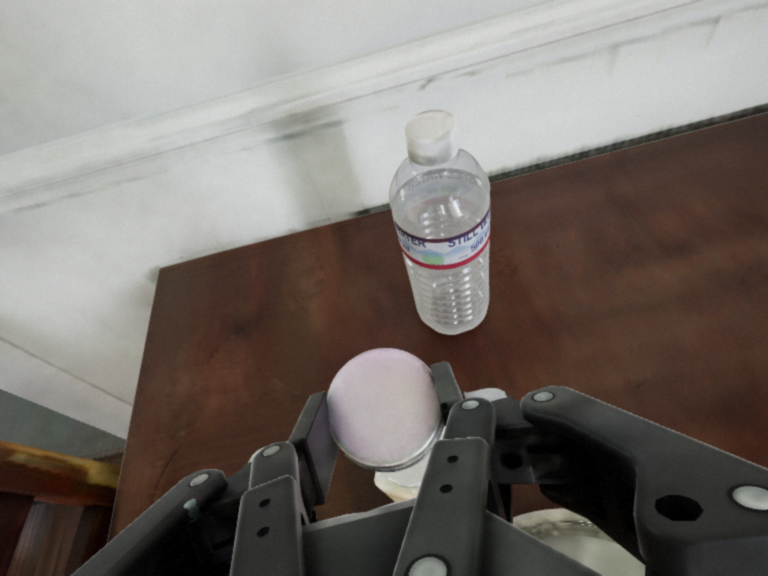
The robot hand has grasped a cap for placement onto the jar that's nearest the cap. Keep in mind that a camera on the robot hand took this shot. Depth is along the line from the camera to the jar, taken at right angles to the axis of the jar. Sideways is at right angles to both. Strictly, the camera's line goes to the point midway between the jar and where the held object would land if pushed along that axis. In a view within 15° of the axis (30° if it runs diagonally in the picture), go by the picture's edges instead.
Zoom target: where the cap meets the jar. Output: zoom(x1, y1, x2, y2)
zoom(230, 326, 480, 576)
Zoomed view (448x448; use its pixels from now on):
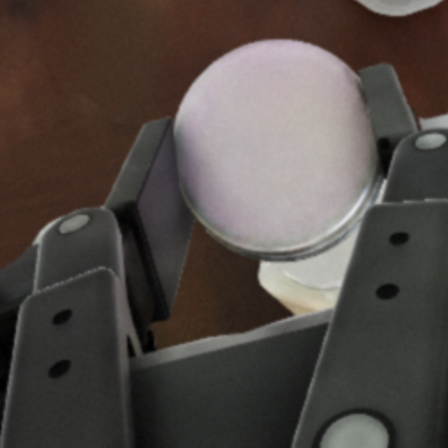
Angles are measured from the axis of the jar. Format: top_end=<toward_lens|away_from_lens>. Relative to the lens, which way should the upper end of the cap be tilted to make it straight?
top_end=away_from_lens
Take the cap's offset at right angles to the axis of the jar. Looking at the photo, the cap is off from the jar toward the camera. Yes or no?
Yes
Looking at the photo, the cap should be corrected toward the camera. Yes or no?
No
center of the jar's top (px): (319, 213)
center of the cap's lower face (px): (281, 150)
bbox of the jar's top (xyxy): [257, 150, 384, 283]
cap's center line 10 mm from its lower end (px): (273, 139)
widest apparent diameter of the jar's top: 133 px
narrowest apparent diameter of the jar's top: 126 px
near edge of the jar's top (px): (353, 273)
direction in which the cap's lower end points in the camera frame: [0.17, 0.46, 0.87]
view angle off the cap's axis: 15.2°
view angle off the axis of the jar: 16.6°
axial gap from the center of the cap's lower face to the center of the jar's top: 78.3 mm
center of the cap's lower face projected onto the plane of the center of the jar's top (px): (331, 237)
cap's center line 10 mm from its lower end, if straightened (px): (272, 133)
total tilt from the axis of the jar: 6.9°
